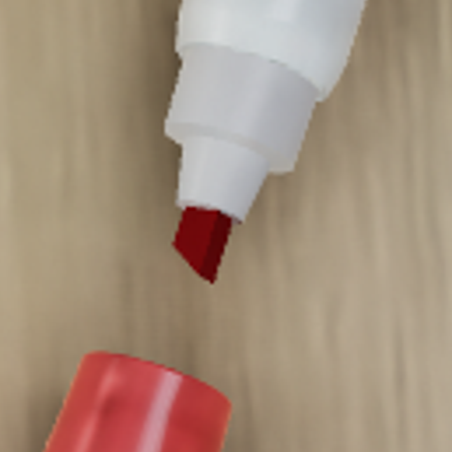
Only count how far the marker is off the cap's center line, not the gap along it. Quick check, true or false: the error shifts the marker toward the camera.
True
